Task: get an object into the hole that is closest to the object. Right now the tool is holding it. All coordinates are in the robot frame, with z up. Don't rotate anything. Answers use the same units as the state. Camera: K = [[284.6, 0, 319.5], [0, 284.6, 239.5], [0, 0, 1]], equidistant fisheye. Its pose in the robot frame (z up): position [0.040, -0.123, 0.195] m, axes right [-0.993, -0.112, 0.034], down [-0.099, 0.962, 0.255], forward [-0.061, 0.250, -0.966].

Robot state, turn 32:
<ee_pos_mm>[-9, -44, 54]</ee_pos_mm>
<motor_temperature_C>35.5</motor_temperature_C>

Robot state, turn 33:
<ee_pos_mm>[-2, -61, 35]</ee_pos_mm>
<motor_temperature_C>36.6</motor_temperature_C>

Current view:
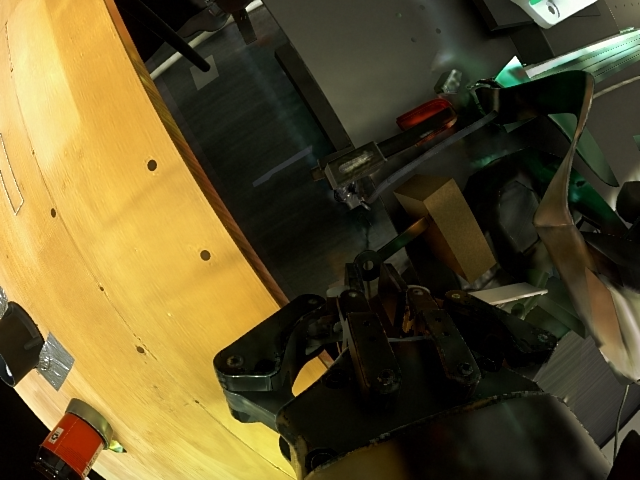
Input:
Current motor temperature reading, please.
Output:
36.6 C
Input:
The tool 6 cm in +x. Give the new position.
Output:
[58, -61, 35]
